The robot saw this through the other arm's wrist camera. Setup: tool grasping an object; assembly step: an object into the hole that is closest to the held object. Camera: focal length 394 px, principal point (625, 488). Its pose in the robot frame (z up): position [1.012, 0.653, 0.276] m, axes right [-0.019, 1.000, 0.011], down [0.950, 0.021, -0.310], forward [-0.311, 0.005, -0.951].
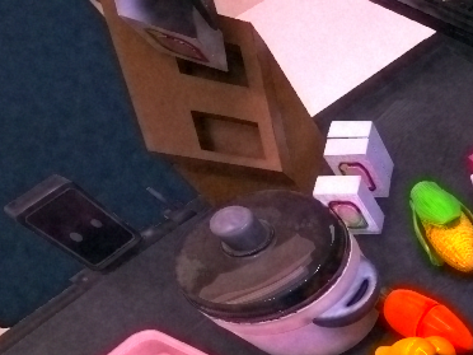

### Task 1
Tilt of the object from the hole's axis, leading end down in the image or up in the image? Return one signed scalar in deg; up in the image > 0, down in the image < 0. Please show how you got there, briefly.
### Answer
Leading end at (191, 42)
30 mm back along its center line: (161, 11)
If it were straight, that would be at (162, 13)
The difference has a component of 1.4 px up in the image
At about 2.36 px/mm, that's 1.4 / 2.36 = 0.6 mm
Its back end leans asin(0.6 / 30) = 1° that way, so its leading end points down in the image
So: -1
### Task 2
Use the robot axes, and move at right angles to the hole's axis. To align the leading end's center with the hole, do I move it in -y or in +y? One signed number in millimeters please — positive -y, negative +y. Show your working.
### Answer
Move right ≈ 6.8 mm, along [-0.25, 0.94, -0.25]
Move down in the image ≈ 6.2 mm, along [0.75, 0.02, -0.66]
y: 6.8 × 0.94 + 6.2 × 0.02 = 6.5 mm
So: -6.5
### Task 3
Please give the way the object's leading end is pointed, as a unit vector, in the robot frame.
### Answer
[-0.60, -0.35, -0.72]
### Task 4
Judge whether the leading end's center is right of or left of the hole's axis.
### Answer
left
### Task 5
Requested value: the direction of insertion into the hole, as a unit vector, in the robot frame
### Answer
[-0.61, -0.35, -0.71]
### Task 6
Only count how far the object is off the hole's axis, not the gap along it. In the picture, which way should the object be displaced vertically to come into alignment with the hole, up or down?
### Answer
Down
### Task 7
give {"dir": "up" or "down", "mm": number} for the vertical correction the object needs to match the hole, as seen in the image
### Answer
{"dir": "down", "mm": 6.2}
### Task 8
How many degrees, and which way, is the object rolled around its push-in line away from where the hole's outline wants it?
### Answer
5° clockwise.
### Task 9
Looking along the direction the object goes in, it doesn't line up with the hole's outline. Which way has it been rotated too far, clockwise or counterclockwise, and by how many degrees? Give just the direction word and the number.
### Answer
clockwise 5
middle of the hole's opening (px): (210, 59)
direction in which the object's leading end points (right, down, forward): [-0.35, -0.35, 0.87]
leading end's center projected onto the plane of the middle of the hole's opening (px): (193, 45)
